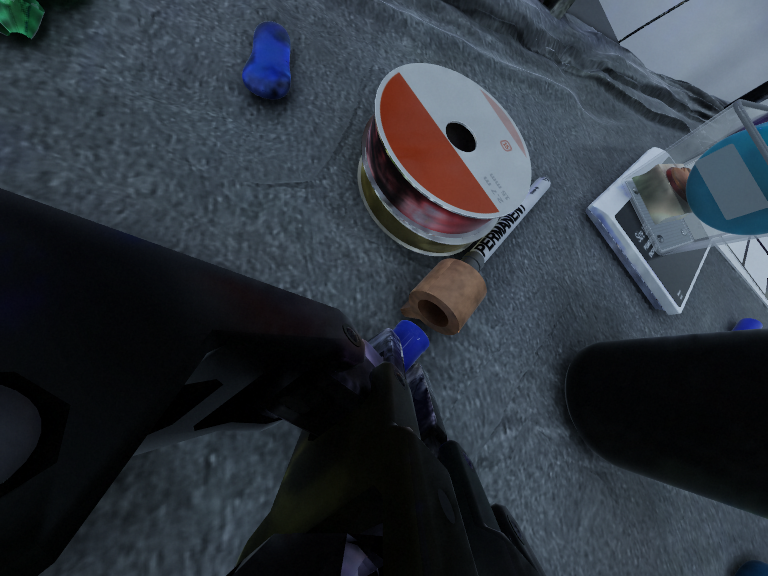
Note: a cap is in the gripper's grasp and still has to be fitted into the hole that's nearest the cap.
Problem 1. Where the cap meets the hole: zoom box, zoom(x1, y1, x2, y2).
zoom(370, 280, 470, 380)
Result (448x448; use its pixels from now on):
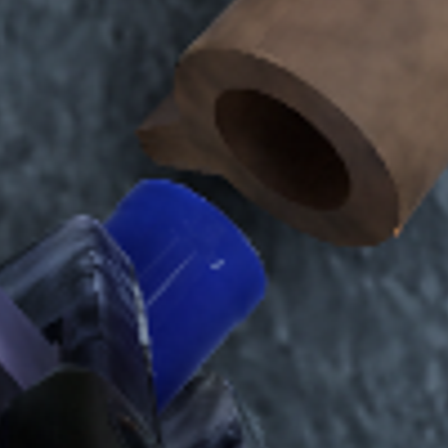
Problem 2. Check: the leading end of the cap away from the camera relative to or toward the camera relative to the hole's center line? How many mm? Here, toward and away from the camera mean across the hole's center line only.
Toward, 2 mm
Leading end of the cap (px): (202, 236)
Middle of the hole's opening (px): (279, 150)
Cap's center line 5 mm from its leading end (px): (172, 269)
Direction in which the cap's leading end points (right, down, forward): [0.66, -0.62, 0.42]
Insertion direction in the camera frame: [0.65, -0.63, 0.42]
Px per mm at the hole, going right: 9.2
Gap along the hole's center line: 15 mm
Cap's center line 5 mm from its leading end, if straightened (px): (173, 270)
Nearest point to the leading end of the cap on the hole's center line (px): (201, 243)
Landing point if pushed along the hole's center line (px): (282, 142)
